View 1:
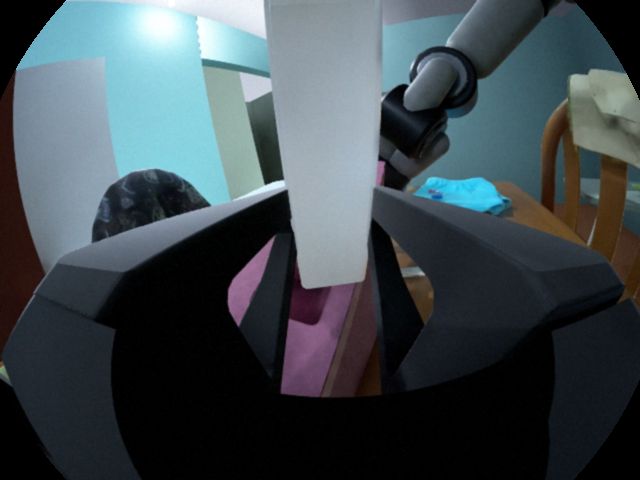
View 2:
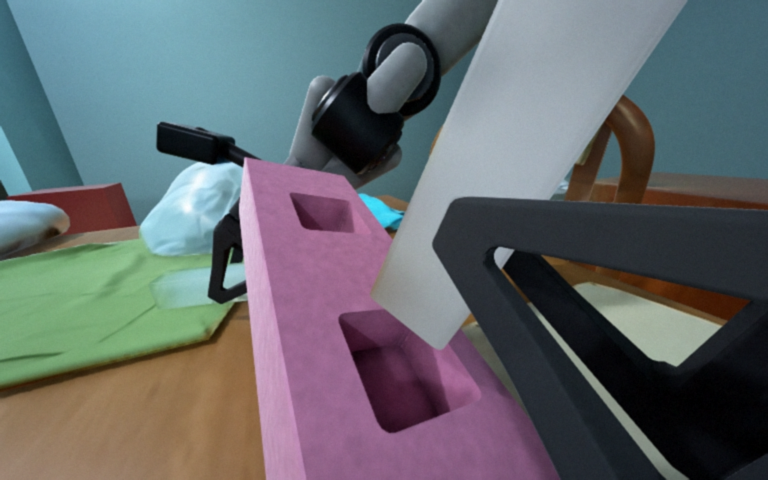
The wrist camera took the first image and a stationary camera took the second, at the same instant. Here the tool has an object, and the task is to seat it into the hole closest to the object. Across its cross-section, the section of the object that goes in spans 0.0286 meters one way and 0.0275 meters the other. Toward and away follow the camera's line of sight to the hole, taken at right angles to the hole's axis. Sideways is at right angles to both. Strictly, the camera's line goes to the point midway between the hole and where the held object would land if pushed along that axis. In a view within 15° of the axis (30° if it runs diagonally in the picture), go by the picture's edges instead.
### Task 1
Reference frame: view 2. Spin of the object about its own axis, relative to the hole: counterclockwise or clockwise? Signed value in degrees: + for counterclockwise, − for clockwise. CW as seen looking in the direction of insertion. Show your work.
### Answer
Across its leading end, its midline runs from [389, 281] to [457, 332]
Matched to the hole, that would run from [401, 278] to [446, 339]
So it's rolled about 27° counterclockwise
So: 27
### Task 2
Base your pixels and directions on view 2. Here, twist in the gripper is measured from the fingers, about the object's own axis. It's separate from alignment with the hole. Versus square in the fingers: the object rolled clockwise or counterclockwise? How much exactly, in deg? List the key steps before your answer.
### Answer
Across its leading end, its midline runs from [389, 281] to [457, 332]
Square in the fingers, that would run from [393, 279] to [454, 335]
So it's rolled about 11° counterclockwise
So: Counterclockwise, 11 deg
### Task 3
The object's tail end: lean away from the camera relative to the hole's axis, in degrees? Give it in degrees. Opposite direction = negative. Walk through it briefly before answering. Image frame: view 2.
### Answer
If it were straight, the object would be seen about 53° from end-on
It's seen about 55° from end-on
Its tail end leans 55 - 53 = 2° farther from the camera, so its leading end points closer to the camera
So: 2
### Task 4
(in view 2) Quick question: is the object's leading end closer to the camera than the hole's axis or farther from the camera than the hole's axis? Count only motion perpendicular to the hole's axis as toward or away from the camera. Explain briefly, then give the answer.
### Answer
View 2: leading end at [421, 305], hole at [407, 354]
View 1: leading end at [329, 262], hole at [294, 284]
Let g be the gap along the axis, d the offset away from view 2's camera, and s the offset to the right in view 2
s ≈ -4.2 mm
In view 2 it looks 15.3 mm out along the axis: 0.7 g + 0.72 d + 0.03 s = 15.3
In view 1 it looks 18.0 mm across the axis (right is positive): 1.0 d + 0.01 s = 18.0
Solving: g = 3.5 mm, d = 18.0 mm
So: Farther
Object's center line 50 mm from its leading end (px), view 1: [324, 159]
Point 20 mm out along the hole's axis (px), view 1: [286, 254]
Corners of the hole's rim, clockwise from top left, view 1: [277, 251], [339, 263], [317, 326], [246, 305]
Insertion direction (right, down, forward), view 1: [0.07, 0.71, 0.70]
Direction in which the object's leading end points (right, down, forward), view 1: [0.05, 0.74, 0.67]
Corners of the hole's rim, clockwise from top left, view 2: [335, 314], [421, 304], [485, 397], [384, 441]
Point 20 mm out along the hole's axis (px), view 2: [439, 305]
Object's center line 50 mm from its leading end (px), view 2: [498, 164]
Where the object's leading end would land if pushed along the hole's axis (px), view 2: [417, 312]
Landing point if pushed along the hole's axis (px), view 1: [329, 267]
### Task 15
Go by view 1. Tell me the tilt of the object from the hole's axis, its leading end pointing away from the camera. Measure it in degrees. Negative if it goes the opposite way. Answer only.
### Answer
-2
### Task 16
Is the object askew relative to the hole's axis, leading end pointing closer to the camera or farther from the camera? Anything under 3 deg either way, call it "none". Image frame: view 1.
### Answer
none
